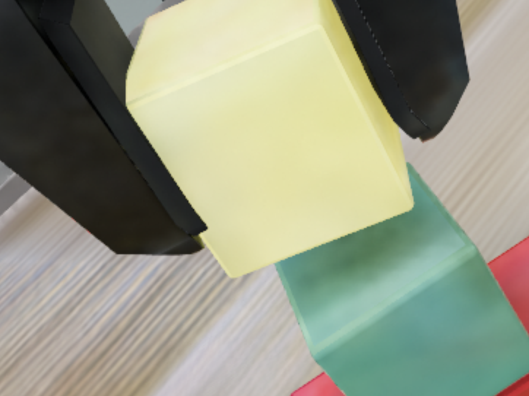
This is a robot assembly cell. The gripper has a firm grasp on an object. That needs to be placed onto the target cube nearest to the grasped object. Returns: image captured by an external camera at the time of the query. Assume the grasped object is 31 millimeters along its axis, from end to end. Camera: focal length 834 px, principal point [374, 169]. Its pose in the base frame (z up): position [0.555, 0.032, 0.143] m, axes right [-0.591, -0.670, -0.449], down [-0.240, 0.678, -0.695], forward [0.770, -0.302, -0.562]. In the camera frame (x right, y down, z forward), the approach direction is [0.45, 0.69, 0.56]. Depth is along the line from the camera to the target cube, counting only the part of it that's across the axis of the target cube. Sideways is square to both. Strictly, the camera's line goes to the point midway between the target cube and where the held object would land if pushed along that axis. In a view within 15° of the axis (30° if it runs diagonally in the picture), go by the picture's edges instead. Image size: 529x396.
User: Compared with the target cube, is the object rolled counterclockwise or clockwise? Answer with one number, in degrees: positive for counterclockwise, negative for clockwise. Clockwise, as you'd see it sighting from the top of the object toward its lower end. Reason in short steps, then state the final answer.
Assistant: Across its lower end, its midline runs from [235, 221] to [405, 153]
Matched to the target cube, that would run from [237, 234] to [399, 141]
So it's rolled about 15° clockwise
=> -15
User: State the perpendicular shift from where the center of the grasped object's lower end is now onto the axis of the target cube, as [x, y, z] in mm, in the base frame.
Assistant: [-3.2, 0.9, 0.0]
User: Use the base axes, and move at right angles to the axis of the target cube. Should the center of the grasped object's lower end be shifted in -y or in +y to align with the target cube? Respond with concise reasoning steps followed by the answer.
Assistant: Move right ≈ 0.1 mm, along [-0.29, -0.96, 0.00]
Move away from the camera ≈ -3.4 mm, along [0.96, -0.29, 0.00]
y: 0.1 × -0.96 + -3.4 × -0.29 = 0.9 mm
=> +y
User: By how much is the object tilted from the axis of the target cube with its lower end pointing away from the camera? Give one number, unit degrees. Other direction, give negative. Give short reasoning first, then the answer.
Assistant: If it were straight, the object would be seen about 57° from end-on
It's seen about 58° from end-on
Its top leans 58 - 57 = 1° away from the camera, so its lower end points towards the camera
=> -1
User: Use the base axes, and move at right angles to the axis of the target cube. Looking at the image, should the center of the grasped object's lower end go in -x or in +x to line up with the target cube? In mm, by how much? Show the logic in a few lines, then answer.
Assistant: Move right ≈ 0.1 mm, along [-0.29, -0.96, 0.00]
Move away from the camera ≈ -3.4 mm, along [0.96, -0.29, 0.00]
x: 0.1 × -0.29 + -3.4 × 0.96 = -3.3 mm
=> -x, 3.3 mm
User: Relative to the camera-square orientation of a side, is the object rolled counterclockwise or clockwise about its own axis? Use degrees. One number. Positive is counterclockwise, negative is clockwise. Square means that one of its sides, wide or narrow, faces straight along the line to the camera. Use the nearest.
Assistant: -15
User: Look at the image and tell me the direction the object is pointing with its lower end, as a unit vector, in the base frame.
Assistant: [0.01, 0.08, -1.00]
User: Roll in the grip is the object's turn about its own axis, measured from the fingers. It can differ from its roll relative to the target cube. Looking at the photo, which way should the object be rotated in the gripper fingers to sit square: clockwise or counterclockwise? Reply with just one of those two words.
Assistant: counterclockwise
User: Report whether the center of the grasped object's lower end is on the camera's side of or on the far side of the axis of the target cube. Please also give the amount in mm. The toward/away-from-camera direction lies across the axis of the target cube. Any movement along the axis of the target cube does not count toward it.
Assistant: far side, 3.4 mm
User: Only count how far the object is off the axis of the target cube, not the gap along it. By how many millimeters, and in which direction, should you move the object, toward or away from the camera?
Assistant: 3.4 mm toward the camera
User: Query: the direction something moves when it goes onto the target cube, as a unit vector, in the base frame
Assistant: [0.00, 0.00, -1.00]
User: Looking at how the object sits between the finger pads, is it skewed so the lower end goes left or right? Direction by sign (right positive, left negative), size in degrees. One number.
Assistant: 0
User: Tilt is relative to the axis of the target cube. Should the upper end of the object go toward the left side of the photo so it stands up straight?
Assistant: Yes
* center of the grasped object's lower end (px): [319, 187]
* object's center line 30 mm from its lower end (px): [224, 24]
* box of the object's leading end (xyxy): [230, 106, 416, 282]
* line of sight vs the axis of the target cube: 52 degrees
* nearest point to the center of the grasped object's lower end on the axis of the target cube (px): [326, 197]
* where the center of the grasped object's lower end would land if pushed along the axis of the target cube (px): [354, 237]
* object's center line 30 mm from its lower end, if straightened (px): [209, 34]
